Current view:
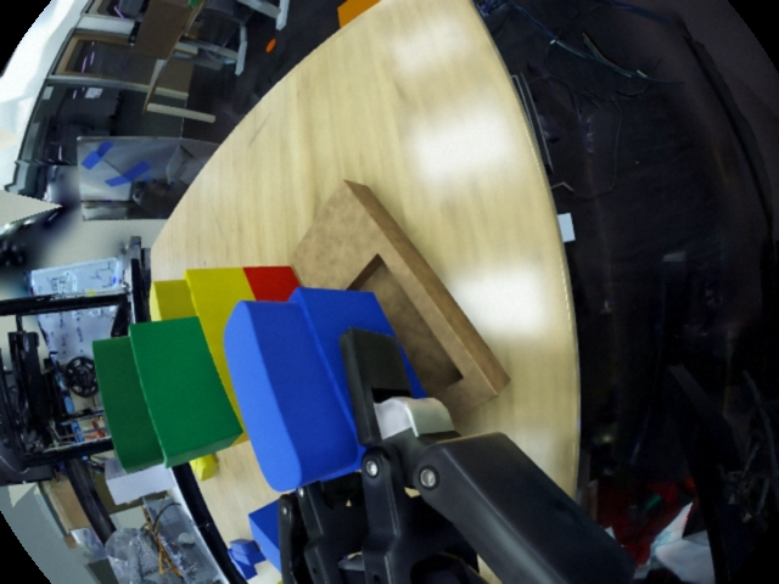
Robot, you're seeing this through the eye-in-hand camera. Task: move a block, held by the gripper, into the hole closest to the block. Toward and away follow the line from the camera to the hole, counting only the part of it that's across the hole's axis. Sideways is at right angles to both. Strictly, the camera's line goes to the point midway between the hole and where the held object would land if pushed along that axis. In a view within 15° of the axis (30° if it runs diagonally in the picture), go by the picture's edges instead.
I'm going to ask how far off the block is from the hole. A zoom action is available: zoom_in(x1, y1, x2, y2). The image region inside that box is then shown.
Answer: zoom_in(200, 180, 550, 530)
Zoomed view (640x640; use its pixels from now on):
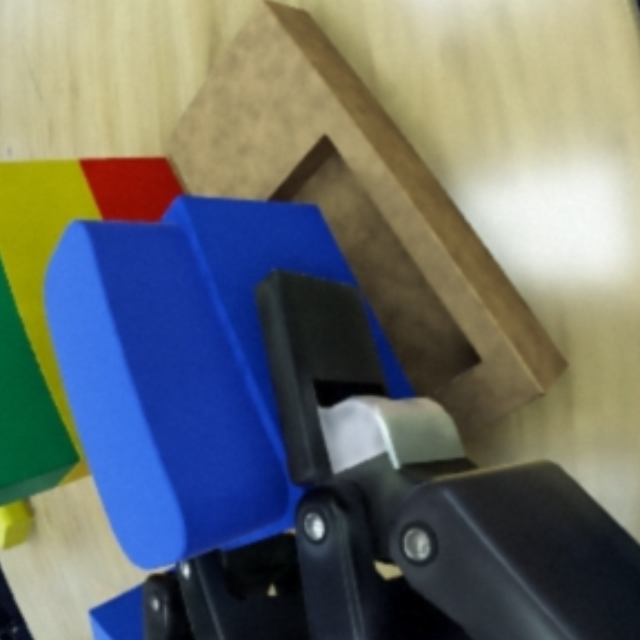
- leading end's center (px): x=332, y=353
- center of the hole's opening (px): x=355, y=281
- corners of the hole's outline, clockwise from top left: x=325, y=132, x=483, y=362, x=383, y=423, x=254, y=215
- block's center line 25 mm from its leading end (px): x=248, y=370
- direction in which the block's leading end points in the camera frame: [0.65, 0.05, 0.76]
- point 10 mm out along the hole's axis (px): x=329, y=288

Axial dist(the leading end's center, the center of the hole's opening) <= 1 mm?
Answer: no
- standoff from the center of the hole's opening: 10 mm
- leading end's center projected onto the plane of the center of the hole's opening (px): x=356, y=342

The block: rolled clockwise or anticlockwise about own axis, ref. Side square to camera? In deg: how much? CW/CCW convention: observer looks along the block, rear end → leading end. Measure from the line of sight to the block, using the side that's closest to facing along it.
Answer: 18 degrees anticlockwise

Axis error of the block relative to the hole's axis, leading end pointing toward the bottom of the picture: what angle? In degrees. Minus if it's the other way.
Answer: 8

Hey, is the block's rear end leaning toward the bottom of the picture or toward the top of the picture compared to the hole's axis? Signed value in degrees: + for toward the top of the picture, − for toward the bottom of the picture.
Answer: 8

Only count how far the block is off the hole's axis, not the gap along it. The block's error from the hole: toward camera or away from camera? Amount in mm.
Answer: Away from camera, 6 mm.

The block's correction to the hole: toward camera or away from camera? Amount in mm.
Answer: Toward camera, 6 mm.

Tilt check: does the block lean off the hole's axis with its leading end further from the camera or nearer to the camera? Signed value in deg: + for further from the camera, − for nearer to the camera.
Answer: -1

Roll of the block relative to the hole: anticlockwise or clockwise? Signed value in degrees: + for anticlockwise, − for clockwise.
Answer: -1

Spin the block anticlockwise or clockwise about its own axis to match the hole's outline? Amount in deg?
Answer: 1 degree anticlockwise
